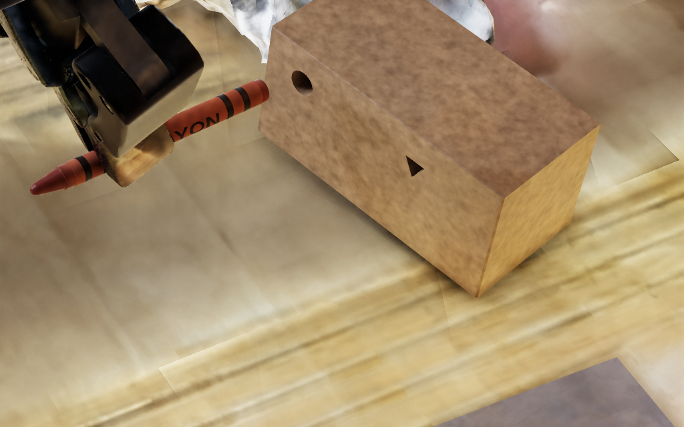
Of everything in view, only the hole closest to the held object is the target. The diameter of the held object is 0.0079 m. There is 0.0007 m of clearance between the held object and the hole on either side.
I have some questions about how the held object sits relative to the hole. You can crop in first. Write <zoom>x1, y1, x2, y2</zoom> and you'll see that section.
<zoom>190, 0, 340, 150</zoom>
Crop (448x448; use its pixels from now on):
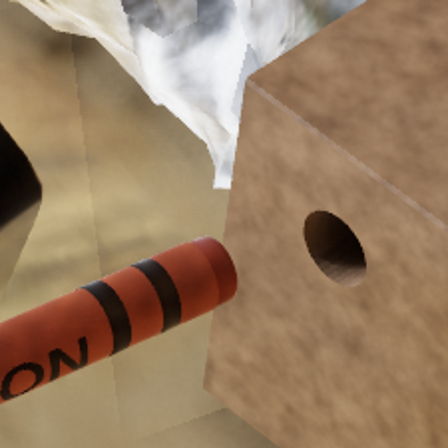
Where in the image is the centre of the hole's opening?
(334, 248)
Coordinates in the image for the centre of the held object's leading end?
(220, 266)
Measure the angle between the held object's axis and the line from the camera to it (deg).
62.5
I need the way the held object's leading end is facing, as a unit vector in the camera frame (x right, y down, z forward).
[0.79, -0.39, 0.47]
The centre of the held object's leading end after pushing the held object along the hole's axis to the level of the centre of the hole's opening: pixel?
(315, 204)
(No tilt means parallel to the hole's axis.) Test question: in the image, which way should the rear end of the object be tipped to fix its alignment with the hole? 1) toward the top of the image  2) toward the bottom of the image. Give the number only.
2
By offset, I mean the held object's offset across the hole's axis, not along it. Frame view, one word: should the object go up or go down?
down
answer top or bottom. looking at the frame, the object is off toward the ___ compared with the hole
top
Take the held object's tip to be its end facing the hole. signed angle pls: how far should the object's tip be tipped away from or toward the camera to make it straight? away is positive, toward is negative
+6.0°
